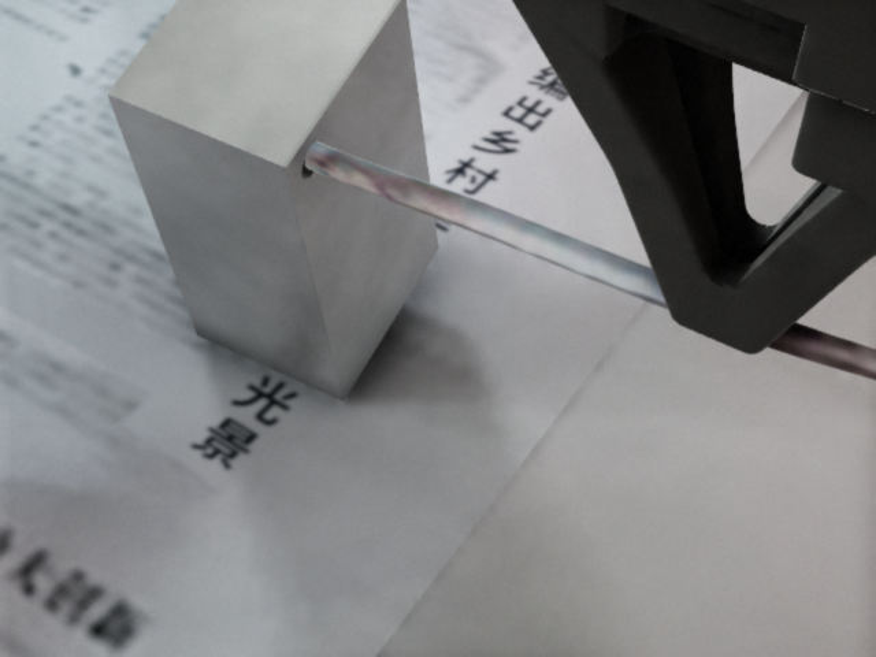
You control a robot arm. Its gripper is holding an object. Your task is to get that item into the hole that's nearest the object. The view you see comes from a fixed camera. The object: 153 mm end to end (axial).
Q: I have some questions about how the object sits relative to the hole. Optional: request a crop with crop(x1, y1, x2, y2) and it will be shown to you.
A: crop(220, 30, 440, 250)
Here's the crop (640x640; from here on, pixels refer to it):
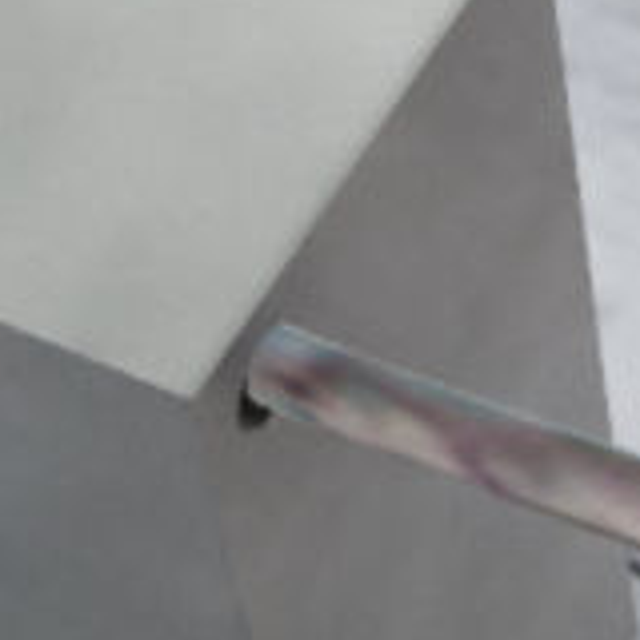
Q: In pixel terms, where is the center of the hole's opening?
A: [264, 385]
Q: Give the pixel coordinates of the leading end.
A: [267, 363]
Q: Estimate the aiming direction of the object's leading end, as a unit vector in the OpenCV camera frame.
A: [-0.87, -0.34, 0.34]
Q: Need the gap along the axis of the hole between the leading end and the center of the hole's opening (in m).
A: 0.0013 m
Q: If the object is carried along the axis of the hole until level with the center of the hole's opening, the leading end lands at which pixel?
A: [248, 355]
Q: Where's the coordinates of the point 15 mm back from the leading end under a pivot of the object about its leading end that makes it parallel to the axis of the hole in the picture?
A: [497, 456]
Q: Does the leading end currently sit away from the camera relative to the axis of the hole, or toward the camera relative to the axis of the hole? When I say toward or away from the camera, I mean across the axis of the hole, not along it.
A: toward
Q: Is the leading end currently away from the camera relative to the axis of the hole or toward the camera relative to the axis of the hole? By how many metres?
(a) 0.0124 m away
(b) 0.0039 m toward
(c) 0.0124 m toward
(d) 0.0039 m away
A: b
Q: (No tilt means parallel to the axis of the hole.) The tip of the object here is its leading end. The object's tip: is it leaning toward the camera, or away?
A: away
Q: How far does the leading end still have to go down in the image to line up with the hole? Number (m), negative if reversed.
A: +0.0013
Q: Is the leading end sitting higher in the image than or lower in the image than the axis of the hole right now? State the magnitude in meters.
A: higher, 0.0013 m
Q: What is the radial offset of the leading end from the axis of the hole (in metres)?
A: 0.0041 m
